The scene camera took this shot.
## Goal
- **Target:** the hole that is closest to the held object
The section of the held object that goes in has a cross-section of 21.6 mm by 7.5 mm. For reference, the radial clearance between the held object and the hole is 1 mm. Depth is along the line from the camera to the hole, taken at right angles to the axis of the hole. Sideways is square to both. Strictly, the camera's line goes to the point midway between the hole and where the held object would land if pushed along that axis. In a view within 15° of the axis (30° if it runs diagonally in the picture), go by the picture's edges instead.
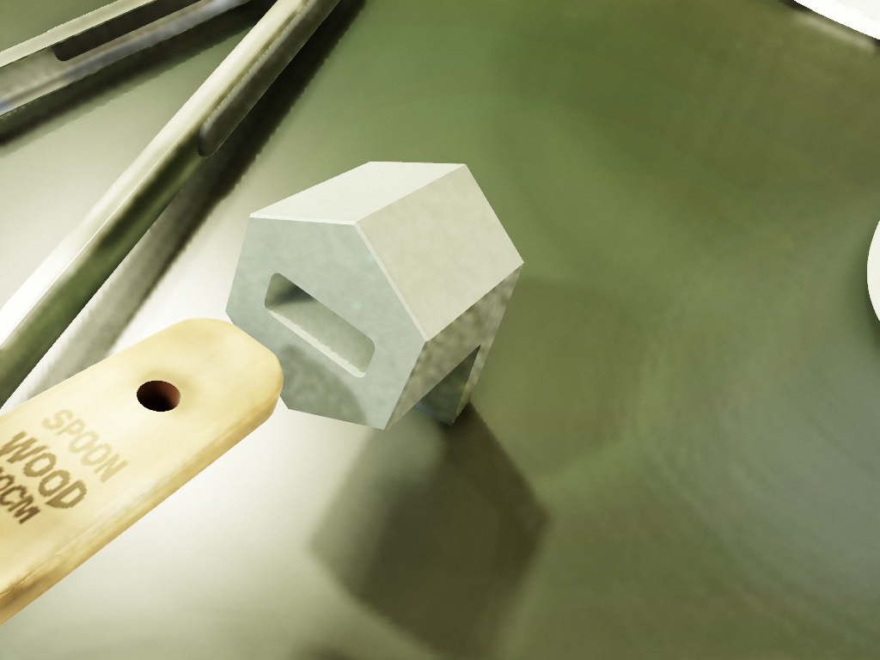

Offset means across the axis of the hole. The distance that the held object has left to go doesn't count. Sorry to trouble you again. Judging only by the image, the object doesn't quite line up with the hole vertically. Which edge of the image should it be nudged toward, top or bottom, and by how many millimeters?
Bottom, 2.3 mm
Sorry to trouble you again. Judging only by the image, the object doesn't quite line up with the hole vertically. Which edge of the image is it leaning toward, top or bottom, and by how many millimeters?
Top, 2.3 mm
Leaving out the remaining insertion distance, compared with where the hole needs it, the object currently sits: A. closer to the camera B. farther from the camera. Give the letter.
B
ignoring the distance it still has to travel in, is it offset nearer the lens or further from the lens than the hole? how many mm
further from the lens, 3.4 mm
